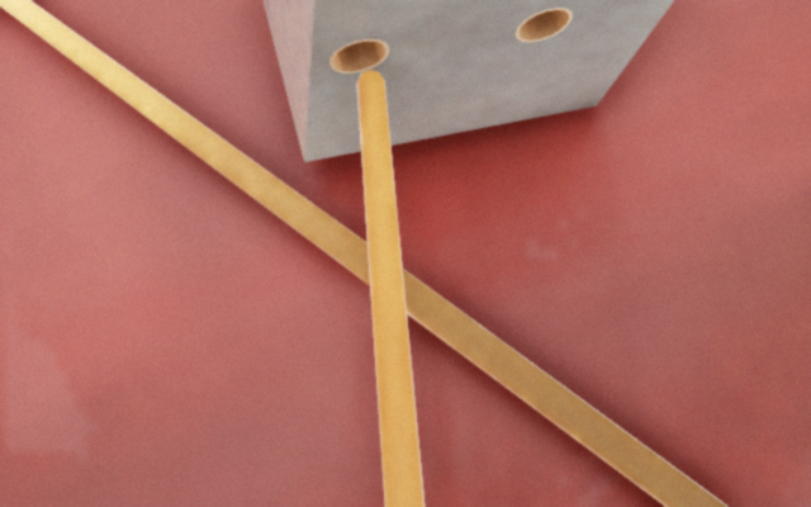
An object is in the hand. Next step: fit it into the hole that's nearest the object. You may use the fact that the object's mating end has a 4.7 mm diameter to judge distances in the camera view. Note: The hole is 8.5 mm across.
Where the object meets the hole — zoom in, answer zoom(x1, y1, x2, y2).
zoom(250, 0, 580, 330)
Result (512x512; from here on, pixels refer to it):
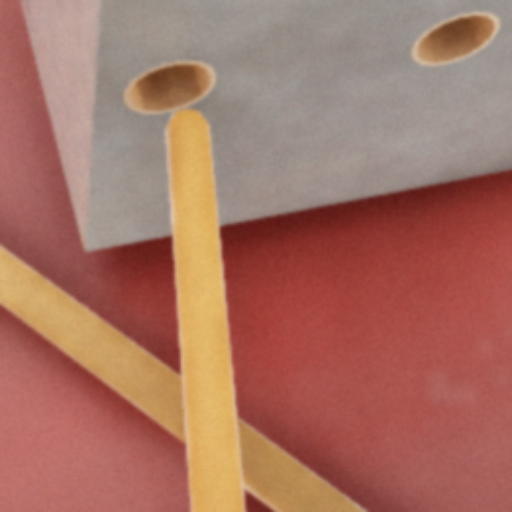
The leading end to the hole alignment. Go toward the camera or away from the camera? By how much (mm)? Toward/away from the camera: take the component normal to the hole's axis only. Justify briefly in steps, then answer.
Leading end at (186, 116), hole at (170, 88)
Gap along the axis ≈ 5.3 mm
Pushed straight in, it lands at (173, 70)
Its miss has a component of 16.4 px toward the camera
Scale that way ≈ 4.98 px/mm
Offset = 16.4 / 4.98 = 3.3 mm
So: Away, 3.3 mm
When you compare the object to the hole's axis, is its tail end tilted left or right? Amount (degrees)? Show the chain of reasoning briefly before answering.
Leading end at (186, 116)
30 mm back along its center line: (210, 412)
If it were straight, that would be at (268, 402)
The difference has a component of 58.7 px left
At about 10.87 px/mm, that's 58.7 / 10.87 = 5.4 mm
Its tail end leans asin(5.4 / 30) = 10° that way, so its leading end points right
So: Left, 10°
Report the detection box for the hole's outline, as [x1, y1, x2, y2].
[129, 63, 210, 111]
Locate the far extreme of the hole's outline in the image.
(175, 107)
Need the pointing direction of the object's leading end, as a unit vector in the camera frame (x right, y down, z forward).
[-0.08, -0.96, 0.27]
